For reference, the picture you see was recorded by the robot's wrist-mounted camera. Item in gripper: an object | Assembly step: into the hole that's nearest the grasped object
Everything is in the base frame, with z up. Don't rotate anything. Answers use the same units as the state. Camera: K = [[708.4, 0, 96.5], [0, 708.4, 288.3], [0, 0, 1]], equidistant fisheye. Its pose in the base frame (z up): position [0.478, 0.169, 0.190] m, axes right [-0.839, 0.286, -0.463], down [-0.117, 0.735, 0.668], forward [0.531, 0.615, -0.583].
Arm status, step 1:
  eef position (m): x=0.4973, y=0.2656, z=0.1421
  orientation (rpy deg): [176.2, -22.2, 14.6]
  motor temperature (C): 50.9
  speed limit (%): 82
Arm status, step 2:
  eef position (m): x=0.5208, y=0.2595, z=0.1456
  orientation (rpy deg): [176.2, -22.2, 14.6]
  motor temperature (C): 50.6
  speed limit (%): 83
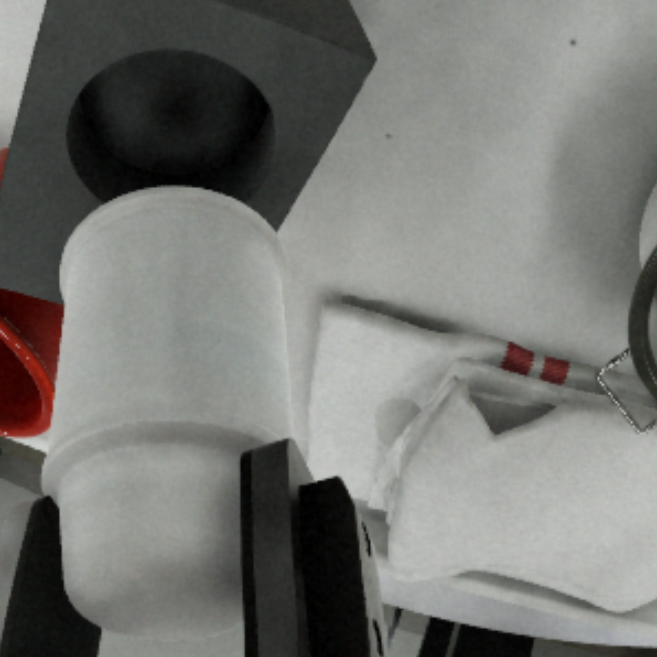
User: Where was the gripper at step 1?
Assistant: x=0.4973, y=0.2656, z=0.1421
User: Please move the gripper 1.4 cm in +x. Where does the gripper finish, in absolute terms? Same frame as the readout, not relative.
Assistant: x=0.5348, y=0.2595, z=0.1456
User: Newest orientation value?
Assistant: [176.2, -22.2, 14.6]
